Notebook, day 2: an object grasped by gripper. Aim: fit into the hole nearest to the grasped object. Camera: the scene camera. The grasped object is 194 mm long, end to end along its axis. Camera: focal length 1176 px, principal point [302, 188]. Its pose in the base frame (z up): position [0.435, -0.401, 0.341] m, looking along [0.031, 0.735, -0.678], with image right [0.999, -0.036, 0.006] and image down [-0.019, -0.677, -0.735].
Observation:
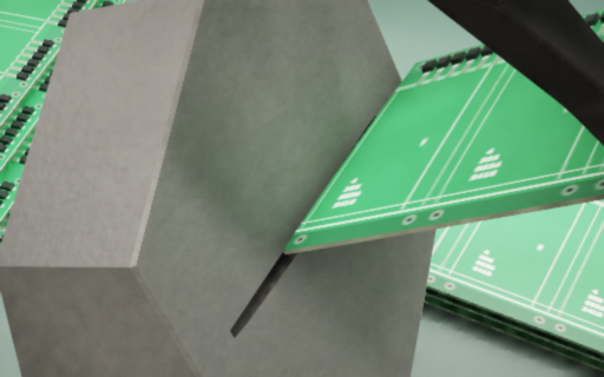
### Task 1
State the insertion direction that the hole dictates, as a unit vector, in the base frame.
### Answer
[-0.78, 0.45, -0.44]

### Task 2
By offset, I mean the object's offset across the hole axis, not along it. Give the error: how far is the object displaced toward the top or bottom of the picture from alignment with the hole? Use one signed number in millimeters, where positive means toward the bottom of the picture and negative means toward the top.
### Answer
-16.2 mm

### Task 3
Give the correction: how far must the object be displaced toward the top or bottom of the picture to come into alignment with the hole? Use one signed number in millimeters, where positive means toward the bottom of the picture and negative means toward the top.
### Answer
+16.2 mm

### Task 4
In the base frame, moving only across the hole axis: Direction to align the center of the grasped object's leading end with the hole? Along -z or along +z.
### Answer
-z

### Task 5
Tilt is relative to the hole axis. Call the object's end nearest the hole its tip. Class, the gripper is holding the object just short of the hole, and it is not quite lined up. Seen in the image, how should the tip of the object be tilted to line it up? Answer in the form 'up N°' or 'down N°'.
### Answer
up 7°

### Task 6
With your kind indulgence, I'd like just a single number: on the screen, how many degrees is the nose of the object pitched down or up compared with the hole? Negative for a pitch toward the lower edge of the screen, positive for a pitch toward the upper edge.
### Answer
-7°

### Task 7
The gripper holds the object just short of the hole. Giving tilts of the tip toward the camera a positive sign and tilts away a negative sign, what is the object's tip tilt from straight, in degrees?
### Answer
-5°

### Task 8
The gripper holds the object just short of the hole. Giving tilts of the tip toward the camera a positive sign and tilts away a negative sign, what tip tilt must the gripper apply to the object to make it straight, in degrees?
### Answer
+5°

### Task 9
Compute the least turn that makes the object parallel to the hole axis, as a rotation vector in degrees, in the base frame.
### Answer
[5, 8, 0]

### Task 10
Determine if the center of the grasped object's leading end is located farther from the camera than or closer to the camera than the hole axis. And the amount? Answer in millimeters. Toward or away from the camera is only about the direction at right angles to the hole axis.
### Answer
Farther, 16.4 mm

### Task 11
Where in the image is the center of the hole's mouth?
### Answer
[316, 216]

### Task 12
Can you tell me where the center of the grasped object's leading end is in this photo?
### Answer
[355, 149]

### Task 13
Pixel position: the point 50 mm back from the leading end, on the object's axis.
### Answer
[525, 109]

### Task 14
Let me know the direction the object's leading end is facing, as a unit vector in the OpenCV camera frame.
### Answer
[-0.74, 0.16, 0.66]

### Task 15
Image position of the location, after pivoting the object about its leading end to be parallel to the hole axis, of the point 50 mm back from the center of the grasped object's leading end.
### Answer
[537, 137]

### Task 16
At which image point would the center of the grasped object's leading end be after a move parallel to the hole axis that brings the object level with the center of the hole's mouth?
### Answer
[351, 150]
